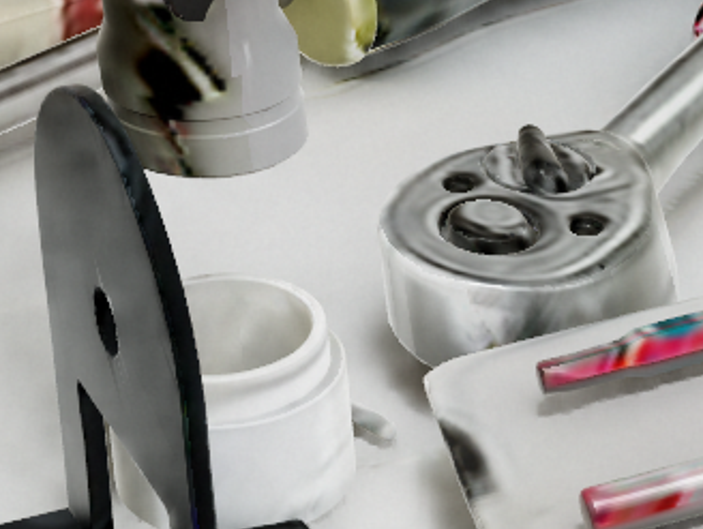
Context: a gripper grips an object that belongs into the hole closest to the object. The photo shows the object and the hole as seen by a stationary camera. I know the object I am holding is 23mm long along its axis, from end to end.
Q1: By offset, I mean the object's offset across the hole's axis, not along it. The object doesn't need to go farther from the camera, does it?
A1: Yes, it does.
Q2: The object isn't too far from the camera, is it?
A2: No, it isn't.
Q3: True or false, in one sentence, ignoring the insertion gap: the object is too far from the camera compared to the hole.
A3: False, it is not too far from the camera.
